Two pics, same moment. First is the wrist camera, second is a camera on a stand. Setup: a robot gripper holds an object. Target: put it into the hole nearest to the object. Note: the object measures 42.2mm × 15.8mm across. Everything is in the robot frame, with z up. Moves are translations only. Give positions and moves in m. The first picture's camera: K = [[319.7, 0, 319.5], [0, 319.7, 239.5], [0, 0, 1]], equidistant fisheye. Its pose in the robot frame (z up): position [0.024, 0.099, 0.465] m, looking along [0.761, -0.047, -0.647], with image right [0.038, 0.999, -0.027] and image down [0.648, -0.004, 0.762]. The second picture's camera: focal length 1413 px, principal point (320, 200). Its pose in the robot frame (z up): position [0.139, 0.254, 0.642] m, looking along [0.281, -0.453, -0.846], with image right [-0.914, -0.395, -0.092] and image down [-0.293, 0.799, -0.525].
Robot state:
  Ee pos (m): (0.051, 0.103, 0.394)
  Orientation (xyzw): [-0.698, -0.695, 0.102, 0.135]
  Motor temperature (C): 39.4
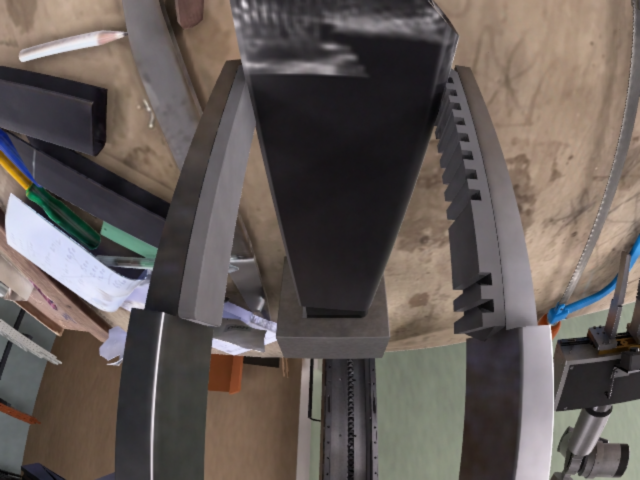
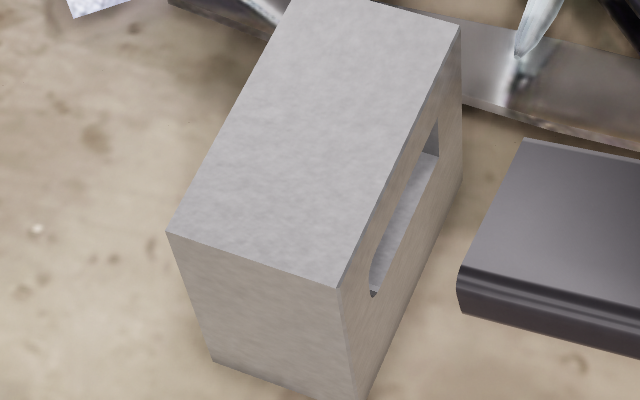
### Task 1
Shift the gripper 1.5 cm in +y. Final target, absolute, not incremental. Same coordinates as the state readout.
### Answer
(0.051, 0.118, 0.394)
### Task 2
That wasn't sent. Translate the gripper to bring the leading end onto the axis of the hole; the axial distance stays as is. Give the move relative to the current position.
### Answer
(0.000, 0.000, -0.005)
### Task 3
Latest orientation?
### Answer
[-0.698, -0.695, 0.102, 0.135]
